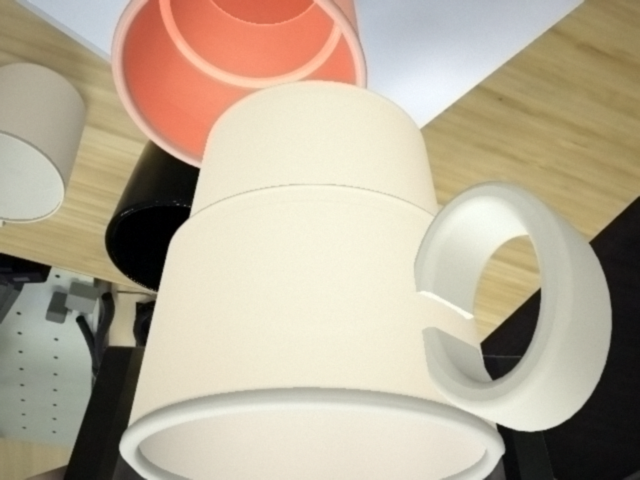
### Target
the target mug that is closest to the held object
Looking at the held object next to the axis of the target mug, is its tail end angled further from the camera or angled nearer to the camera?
further
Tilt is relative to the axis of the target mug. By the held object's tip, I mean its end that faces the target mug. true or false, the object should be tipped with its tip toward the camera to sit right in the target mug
false
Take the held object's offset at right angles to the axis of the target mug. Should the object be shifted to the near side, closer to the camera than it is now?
No
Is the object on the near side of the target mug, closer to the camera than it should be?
Yes
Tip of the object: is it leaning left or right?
Left.
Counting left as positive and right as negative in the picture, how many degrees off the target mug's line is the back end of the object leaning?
-2°
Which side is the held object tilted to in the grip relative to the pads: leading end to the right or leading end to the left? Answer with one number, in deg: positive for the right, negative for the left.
-1
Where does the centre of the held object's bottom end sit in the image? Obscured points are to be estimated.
(315, 154)
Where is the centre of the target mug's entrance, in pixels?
(239, 84)
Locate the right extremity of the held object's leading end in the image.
(421, 163)
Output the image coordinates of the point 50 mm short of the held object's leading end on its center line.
(313, 373)
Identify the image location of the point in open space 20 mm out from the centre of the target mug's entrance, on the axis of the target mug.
(231, 136)
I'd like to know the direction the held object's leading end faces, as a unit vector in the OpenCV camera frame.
[0.01, -0.85, 0.53]
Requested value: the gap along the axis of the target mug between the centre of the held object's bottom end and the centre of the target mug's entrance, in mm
27.5 mm
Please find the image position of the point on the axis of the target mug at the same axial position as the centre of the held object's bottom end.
(227, 158)
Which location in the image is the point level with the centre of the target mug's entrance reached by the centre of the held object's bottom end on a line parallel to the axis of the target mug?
(318, 80)
